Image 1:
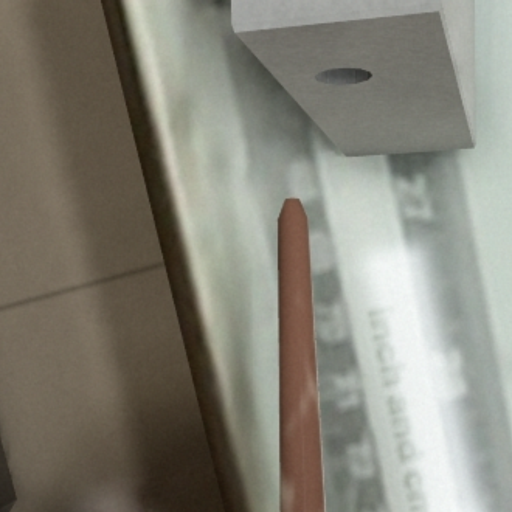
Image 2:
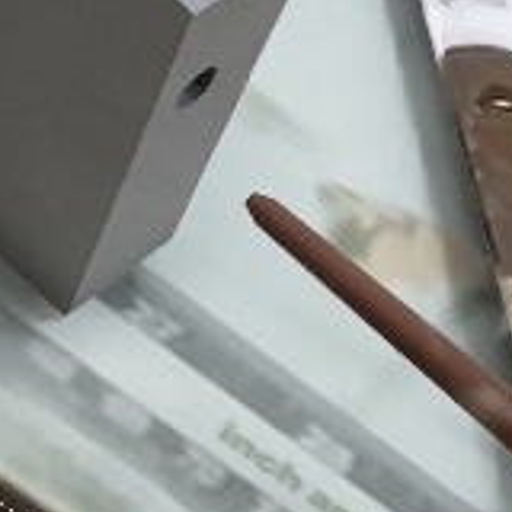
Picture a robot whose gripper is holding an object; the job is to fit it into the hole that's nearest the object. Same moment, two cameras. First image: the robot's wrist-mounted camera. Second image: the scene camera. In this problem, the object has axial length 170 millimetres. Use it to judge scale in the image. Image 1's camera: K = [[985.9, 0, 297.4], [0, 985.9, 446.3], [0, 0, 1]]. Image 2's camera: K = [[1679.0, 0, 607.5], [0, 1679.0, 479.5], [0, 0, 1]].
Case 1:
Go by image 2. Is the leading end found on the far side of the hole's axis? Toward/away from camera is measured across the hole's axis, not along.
no
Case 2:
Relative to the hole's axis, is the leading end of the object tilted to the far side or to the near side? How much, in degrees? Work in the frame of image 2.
2.0 degrees to the far side
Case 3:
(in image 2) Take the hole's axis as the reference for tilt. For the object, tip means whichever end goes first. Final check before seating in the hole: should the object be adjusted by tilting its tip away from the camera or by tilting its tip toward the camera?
It should be adjusted by tilting its tip 2.0° toward the camera.
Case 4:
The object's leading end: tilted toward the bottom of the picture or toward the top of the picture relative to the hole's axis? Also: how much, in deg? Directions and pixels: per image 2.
3.5 degrees down
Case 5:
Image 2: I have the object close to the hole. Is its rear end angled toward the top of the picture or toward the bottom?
Top
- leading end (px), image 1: [292, 199]
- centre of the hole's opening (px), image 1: [343, 76]
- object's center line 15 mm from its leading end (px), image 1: [297, 344]
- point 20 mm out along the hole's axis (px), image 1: [347, 275]
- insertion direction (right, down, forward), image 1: [-0.02, -1.00, -0.08]
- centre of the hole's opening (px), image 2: [195, 88]
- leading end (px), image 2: [249, 198]
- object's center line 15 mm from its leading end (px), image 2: [367, 298]
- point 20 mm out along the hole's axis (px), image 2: [342, 229]
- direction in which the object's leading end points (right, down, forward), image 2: [-0.76, -0.65, -0.02]
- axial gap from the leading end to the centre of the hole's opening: 12.0 mm
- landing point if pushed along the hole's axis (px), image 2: [158, 112]
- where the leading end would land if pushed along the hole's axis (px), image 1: [289, 80]
